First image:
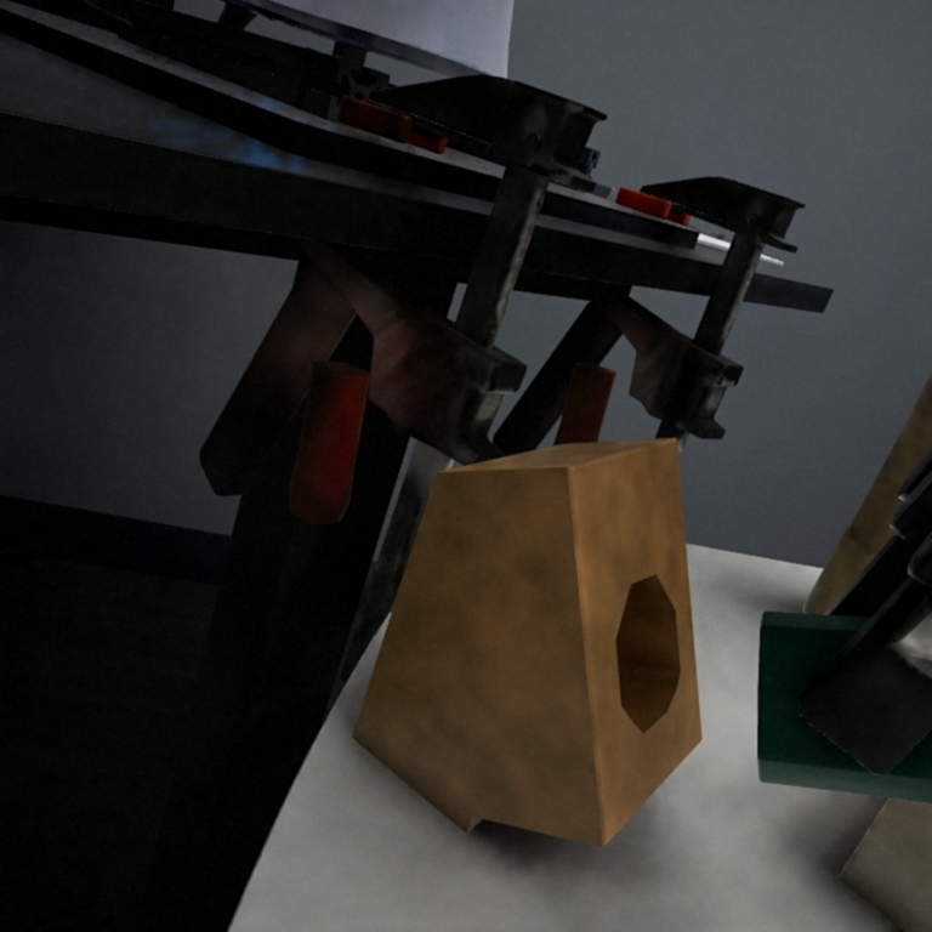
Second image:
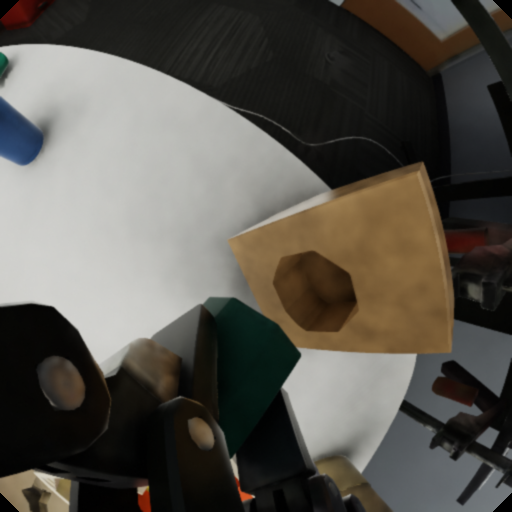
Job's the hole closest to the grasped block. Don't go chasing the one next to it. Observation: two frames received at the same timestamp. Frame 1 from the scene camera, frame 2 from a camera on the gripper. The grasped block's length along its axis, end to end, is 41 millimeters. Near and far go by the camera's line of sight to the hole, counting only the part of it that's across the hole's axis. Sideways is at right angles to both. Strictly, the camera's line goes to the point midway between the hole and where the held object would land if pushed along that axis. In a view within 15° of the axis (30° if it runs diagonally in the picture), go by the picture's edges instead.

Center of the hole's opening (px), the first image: (651, 651)
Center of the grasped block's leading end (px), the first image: (758, 693)
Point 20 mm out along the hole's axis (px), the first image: (724, 658)
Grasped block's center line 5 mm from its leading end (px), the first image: (780, 694)
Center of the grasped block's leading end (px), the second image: (255, 332)
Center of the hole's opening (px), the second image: (312, 297)
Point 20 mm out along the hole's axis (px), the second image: (286, 325)
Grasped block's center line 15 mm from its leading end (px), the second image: (230, 364)
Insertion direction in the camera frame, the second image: [0.64, -0.41, 0.65]
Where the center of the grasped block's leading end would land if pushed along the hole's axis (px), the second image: (297, 292)
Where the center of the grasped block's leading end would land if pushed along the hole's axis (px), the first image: (648, 680)
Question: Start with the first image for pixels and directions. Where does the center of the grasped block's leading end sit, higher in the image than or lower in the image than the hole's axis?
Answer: Lower
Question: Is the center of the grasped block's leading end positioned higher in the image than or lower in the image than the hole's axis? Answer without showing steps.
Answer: Lower
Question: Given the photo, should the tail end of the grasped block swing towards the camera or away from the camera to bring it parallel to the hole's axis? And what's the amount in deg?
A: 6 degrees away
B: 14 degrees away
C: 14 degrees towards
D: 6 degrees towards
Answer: C
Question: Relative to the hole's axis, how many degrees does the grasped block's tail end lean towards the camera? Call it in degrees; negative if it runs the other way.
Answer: -14
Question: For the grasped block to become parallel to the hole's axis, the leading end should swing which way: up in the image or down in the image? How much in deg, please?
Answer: 1 degree up
